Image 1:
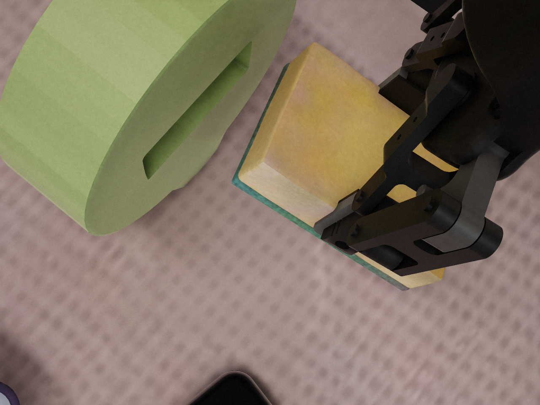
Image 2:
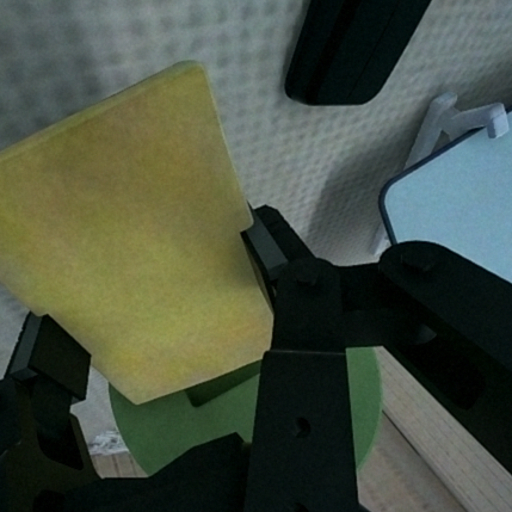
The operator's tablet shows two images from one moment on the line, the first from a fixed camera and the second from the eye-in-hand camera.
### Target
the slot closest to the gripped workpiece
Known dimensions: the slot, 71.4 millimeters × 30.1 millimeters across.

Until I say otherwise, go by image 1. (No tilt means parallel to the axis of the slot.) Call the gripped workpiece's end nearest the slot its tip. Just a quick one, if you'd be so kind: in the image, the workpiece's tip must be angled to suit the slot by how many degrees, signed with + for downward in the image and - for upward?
-4°

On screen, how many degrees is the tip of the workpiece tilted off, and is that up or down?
4°, down

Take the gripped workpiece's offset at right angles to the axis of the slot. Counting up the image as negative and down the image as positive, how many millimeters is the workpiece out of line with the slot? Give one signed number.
-20 mm

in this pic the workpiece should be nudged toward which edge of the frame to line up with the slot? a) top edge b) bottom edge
b

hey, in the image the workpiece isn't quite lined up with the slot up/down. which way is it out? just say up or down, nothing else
up

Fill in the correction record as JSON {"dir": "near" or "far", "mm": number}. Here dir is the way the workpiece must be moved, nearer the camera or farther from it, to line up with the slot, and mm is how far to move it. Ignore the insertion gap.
{"dir": "near", "mm": 6}

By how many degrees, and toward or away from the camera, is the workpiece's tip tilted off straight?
24 degrees, toward the camera.

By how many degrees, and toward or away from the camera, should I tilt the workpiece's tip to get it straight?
24 degrees, away from the camera.

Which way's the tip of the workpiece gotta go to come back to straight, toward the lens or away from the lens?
Away
